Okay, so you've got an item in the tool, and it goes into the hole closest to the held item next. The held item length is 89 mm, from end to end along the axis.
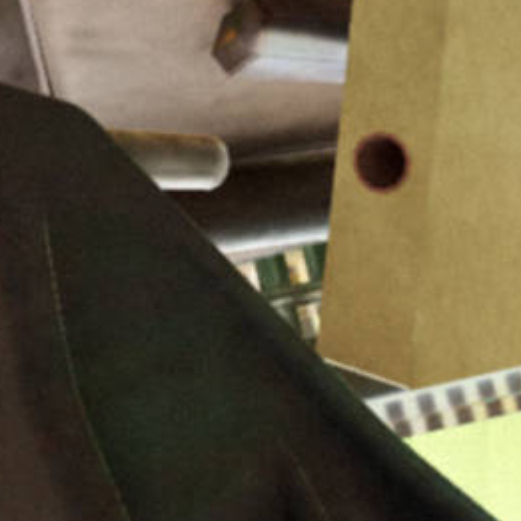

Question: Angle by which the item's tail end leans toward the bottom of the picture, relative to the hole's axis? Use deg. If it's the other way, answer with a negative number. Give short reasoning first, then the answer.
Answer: Leading end at [207, 162]
10 mm back along its center line: [134, 158]
If it were straight, that would be at [135, 161]
The difference has a component of 2.9 px toward the top of the picture
At about 10.72 px/mm, that's 2.9 / 10.72 = 0.3 mm
Its tail end leans asin(0.3 / 10) = 2° that way, so its leading end points toward the bottom of the picture
So: -2
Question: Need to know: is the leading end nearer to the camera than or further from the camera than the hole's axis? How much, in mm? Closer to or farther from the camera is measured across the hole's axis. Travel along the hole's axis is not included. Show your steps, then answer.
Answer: Leading end at [207, 162], hole at [380, 162]
Gap along the axis ≈ 32.8 mm
Pushed straight in, it lands at [394, 163]
Its miss has a component of 13.4 px nearer to the camera
Scale that way ≈ 7.43 px/mm
Offset = 13.4 / 7.43 = 1.8 mm
So: 1.8 mm nearer
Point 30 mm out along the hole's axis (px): [212, 161]
